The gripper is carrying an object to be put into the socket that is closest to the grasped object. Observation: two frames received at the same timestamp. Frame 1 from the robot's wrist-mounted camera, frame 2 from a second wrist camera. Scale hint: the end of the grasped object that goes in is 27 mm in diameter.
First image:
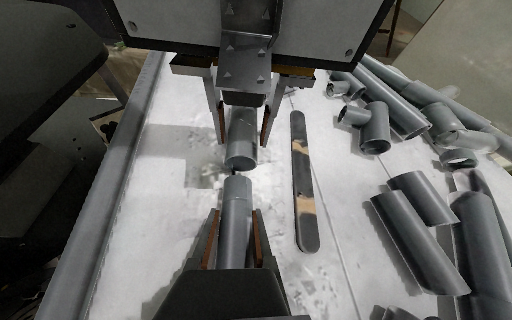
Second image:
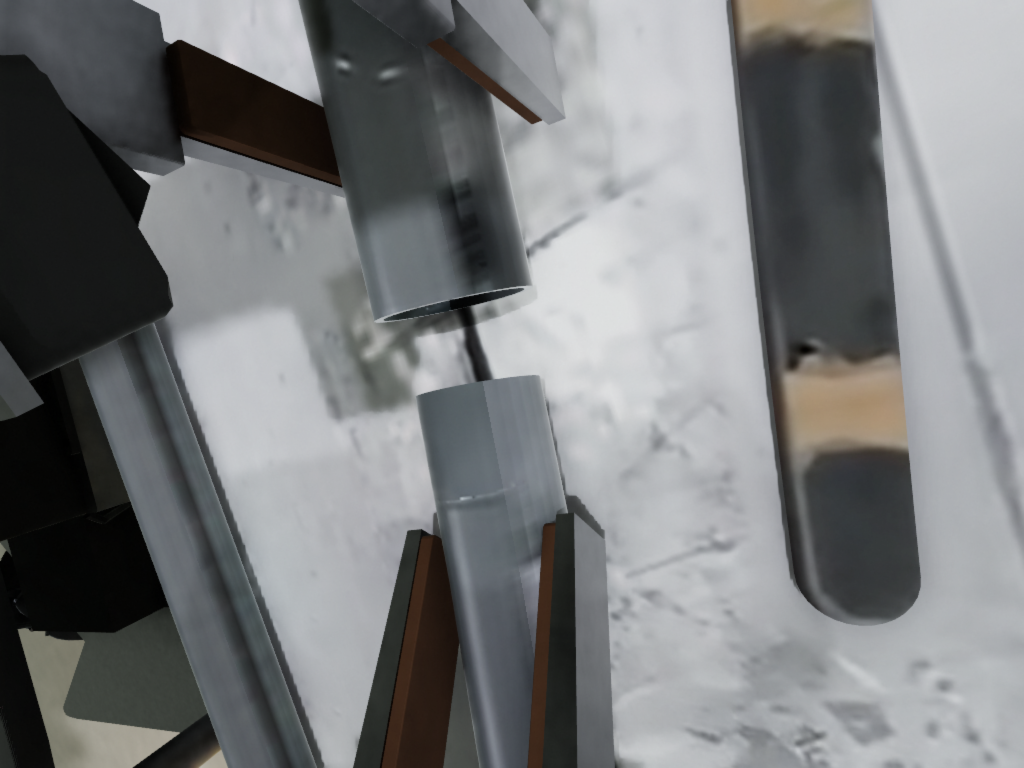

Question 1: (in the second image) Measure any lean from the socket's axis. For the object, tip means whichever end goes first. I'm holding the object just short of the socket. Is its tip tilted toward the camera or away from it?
Away from the camera.

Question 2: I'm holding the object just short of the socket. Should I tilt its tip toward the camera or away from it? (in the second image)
Toward the camera.

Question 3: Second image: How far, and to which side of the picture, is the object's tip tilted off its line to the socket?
4° to the right

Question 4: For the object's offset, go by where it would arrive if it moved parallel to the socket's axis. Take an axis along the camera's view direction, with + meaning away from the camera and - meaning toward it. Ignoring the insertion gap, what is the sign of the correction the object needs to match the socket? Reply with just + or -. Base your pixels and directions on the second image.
-

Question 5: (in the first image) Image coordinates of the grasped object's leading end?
[237, 182]

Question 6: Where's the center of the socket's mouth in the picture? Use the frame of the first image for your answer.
[241, 163]

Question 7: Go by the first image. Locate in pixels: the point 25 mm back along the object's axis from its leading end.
[236, 208]

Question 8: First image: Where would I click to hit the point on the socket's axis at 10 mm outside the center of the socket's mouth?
[240, 172]

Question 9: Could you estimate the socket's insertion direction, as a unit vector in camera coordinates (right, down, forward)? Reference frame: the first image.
[0.01, -0.86, 0.51]

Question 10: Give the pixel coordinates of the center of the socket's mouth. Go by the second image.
[453, 302]

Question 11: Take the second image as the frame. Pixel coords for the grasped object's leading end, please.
[478, 386]

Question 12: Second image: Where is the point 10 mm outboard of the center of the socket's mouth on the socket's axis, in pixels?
[465, 350]

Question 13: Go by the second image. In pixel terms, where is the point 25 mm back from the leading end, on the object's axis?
[497, 502]

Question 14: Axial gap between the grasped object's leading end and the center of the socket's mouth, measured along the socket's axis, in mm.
18.1 mm

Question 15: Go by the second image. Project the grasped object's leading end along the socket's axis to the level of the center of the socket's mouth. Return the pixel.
[458, 303]

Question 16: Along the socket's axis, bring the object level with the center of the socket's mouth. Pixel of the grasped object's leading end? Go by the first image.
[239, 166]
